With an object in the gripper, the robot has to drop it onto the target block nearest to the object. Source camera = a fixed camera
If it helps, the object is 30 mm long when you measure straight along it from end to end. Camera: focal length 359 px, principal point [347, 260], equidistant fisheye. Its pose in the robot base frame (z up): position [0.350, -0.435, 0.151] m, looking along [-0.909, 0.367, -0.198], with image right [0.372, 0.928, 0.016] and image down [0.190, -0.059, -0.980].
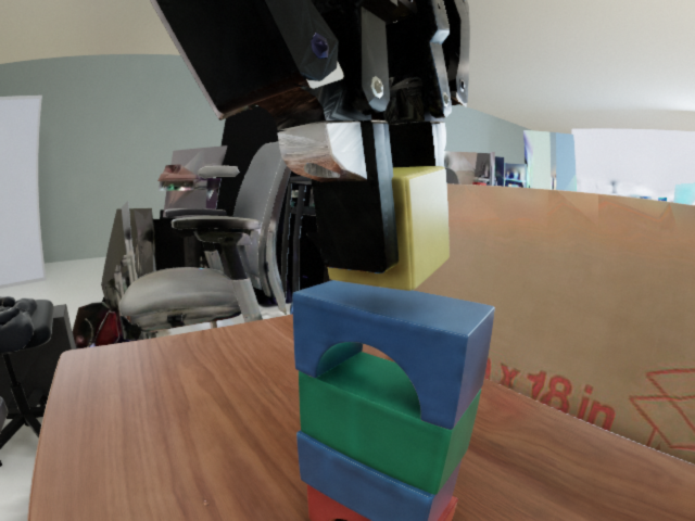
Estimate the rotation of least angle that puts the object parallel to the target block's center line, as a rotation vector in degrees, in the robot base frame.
[-9, -3, 0]
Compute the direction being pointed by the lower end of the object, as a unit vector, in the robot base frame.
[-0.06, 0.16, -0.98]
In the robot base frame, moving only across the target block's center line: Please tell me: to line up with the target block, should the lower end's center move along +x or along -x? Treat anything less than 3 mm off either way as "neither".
neither
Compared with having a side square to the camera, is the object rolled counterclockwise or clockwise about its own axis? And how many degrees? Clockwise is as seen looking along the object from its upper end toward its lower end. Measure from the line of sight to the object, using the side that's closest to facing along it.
clockwise, 30 degrees
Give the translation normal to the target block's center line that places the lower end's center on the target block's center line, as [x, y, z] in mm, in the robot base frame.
[0.6, 0.2, 0.0]
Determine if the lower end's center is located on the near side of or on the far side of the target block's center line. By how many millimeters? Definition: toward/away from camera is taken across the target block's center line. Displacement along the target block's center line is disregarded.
0 mm
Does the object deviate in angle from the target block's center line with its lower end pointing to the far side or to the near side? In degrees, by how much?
far side, 8 degrees
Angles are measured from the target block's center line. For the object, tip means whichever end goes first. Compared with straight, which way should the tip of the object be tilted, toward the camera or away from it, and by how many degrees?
Toward the camera, 8°
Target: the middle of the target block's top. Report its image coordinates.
[391, 299]
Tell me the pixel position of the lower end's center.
[391, 269]
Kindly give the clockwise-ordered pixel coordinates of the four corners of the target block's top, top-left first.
[290, 292], [343, 276], [495, 304], [467, 335]
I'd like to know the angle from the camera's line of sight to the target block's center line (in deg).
73 degrees
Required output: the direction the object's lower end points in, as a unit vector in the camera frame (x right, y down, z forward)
[0.12, 0.94, 0.31]
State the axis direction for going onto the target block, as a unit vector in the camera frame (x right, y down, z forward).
[-0.02, 0.98, 0.20]
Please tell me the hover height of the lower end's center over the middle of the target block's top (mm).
10 mm
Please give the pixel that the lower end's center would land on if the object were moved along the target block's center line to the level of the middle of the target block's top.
[390, 298]
